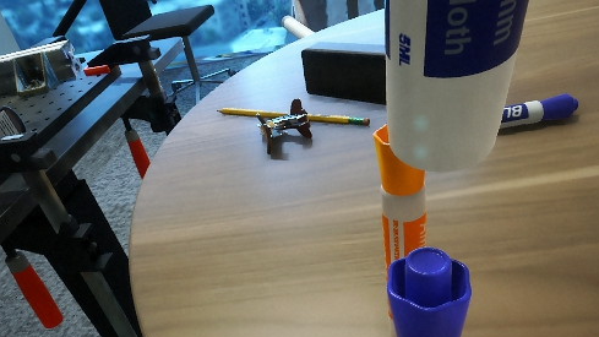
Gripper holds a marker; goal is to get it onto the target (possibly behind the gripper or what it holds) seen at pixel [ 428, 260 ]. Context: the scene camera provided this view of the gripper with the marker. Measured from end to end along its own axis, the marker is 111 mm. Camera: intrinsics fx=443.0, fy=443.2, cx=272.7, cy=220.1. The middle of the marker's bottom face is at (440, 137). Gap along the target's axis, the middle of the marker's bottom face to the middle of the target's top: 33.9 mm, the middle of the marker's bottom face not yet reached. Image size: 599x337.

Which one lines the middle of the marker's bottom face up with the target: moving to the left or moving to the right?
Left
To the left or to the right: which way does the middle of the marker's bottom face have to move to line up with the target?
Left
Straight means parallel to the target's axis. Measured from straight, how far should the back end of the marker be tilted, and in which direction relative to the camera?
13°, away from the camera
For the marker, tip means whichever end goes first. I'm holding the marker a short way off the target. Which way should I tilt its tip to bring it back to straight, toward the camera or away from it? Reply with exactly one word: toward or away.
toward
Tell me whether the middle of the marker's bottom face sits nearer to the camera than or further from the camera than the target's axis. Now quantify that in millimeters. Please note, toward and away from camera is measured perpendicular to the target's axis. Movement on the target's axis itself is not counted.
Nearer, 5.7 mm
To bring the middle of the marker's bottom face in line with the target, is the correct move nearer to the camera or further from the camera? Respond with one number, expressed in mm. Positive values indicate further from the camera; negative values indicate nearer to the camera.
5.7
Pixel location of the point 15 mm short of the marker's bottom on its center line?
(447, 57)
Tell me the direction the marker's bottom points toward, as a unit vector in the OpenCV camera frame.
[0.21, 0.62, 0.75]
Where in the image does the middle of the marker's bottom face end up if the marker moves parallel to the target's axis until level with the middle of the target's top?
(436, 279)
